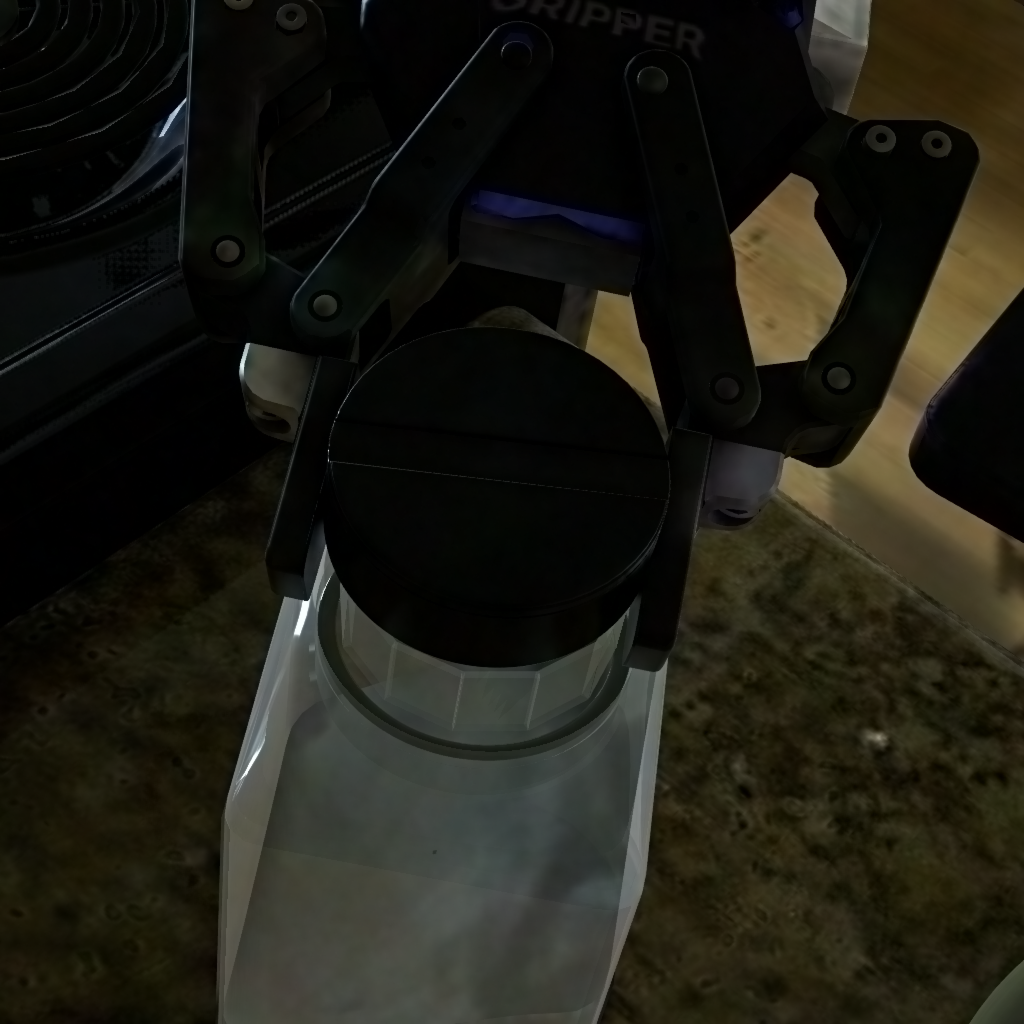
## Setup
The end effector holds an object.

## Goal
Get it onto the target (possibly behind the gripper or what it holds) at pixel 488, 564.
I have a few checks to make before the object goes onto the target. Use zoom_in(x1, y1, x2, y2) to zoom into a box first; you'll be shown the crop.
zoom_in(260, 250, 770, 760)
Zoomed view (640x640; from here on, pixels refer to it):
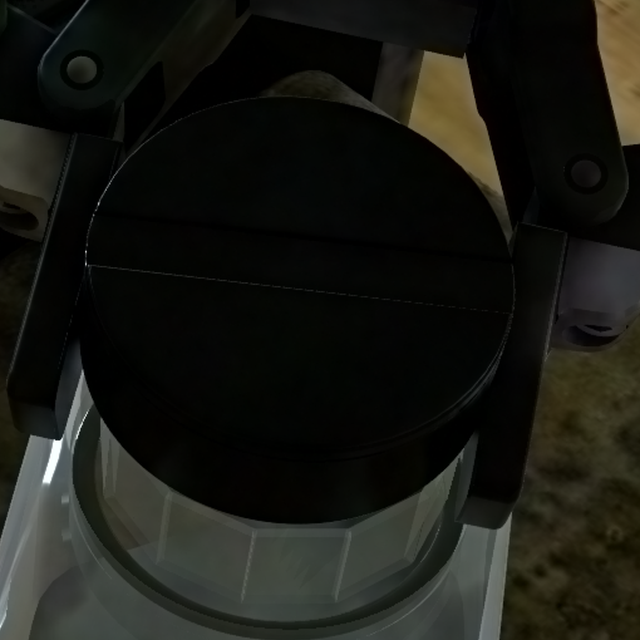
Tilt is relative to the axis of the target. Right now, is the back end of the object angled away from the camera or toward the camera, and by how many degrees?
Toward the camera, 7.7 degrees
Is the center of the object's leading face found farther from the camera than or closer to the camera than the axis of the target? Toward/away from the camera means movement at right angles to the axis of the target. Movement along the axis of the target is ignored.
Farther
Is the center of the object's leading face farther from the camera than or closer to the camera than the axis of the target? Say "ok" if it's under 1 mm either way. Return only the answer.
Farther
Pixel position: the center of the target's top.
(286, 394)
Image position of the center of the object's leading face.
(286, 345)
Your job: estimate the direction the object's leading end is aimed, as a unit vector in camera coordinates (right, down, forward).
[-0.12, 0.56, 0.82]
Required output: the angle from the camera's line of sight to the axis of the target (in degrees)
40.6 degrees
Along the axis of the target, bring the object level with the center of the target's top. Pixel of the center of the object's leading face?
(282, 371)
